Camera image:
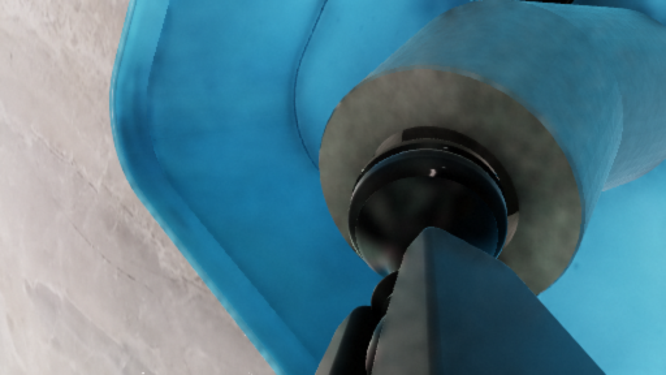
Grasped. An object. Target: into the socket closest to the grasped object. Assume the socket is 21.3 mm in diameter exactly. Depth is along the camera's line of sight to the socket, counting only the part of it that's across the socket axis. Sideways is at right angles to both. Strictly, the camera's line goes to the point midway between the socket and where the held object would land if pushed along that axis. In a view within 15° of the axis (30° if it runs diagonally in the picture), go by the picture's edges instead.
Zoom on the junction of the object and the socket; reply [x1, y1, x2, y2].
[360, 80, 630, 350]
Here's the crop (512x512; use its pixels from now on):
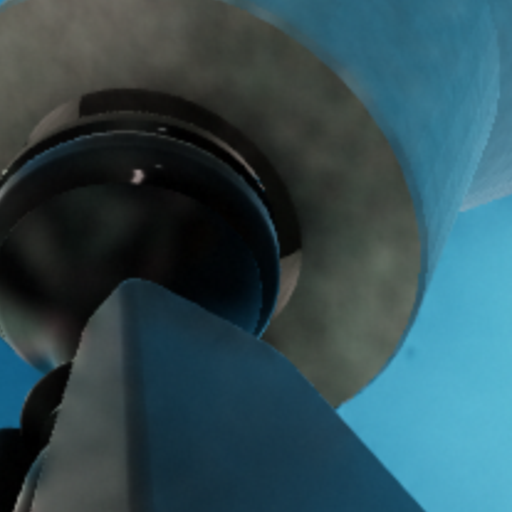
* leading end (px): [128, 231]
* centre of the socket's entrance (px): [150, 225]
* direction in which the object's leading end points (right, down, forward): [0.14, -0.54, 0.83]
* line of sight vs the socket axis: 38°
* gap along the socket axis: 4 mm
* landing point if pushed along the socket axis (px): [147, 206]

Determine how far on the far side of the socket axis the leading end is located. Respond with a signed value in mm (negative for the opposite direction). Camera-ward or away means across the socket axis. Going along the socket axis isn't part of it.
-1

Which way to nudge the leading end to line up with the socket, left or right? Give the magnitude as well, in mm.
1 mm right

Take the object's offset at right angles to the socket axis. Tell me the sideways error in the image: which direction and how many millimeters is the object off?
Left, 1 mm
